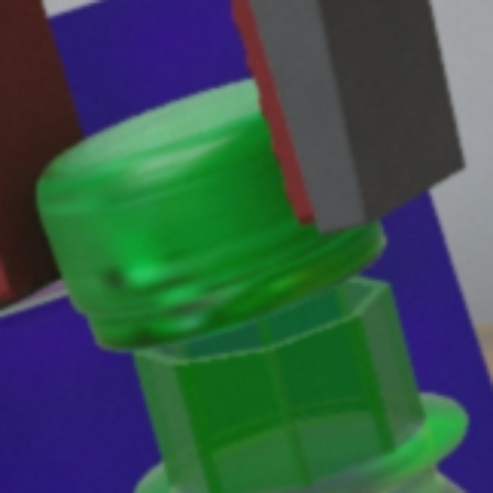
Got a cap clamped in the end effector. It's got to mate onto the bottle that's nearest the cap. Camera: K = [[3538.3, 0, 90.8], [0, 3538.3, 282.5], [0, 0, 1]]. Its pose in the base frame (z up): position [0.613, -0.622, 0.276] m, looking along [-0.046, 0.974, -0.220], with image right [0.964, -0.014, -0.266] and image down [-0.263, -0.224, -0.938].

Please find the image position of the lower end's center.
(241, 293)

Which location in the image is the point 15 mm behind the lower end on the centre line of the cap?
(187, 141)

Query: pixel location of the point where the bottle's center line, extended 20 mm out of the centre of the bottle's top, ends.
(204, 113)

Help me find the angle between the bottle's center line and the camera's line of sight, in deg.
76°

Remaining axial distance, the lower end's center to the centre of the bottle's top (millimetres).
4 mm

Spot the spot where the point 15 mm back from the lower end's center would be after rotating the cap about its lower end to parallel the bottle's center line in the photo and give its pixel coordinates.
(199, 138)

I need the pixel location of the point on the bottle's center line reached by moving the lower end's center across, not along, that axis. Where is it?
(251, 282)

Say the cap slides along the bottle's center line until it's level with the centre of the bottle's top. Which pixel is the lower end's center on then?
(251, 330)

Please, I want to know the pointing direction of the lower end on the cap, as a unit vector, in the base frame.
[0.07, -0.03, -1.00]

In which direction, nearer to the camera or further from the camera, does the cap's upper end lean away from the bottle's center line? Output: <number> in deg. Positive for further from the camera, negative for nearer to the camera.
2

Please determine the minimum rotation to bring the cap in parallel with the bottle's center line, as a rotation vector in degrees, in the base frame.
[2, 4, 0]

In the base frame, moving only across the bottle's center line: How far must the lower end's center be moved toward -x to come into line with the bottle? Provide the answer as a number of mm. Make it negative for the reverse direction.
-1

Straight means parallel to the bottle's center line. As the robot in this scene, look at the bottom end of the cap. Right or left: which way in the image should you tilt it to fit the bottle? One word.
left

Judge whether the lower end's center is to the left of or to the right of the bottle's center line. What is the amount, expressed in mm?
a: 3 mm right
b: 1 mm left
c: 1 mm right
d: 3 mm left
b

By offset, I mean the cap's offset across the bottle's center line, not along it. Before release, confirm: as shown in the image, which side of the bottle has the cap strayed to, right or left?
Left

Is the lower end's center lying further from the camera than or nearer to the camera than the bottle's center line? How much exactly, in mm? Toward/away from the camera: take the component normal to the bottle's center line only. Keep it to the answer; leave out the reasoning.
nearer, 3 mm

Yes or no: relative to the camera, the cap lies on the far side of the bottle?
No

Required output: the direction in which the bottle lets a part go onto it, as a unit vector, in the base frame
[0.00, 0.00, -1.00]
